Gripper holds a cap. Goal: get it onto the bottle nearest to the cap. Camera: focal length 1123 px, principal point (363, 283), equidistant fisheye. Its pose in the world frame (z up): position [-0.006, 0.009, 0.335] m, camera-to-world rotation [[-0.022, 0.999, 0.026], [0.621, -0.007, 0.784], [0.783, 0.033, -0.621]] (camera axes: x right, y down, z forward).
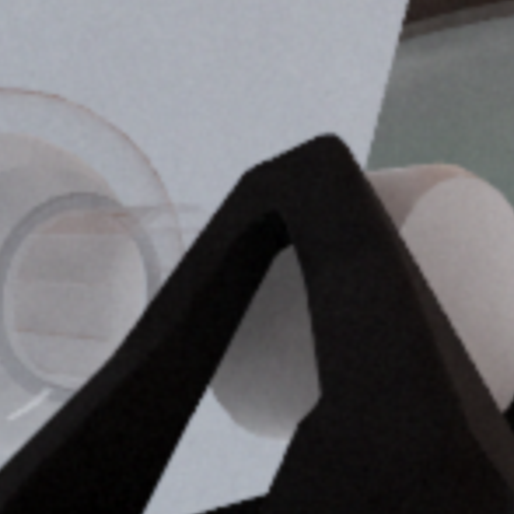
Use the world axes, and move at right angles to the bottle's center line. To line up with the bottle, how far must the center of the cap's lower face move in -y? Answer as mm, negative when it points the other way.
-3.7
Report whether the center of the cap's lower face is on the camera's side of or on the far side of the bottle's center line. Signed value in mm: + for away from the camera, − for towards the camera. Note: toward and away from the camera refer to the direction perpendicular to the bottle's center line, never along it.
-3.7
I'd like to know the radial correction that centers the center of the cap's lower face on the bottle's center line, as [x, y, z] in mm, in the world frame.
[0.3, 3.7, 0.0]
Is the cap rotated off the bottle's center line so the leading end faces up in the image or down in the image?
down
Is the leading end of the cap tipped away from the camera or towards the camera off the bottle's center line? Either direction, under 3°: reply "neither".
neither
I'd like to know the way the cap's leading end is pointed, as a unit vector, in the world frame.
[0.06, 0.02, -1.00]
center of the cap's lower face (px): (294, 311)
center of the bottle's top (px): (182, 304)
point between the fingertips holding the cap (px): (382, 249)
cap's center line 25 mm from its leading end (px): (440, 309)
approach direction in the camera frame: [-0.78, -0.03, 0.62]
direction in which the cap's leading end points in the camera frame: [-0.77, 0.03, 0.64]
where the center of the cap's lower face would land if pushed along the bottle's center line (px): (165, 302)
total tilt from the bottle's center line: 4°
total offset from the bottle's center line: 3.7 mm
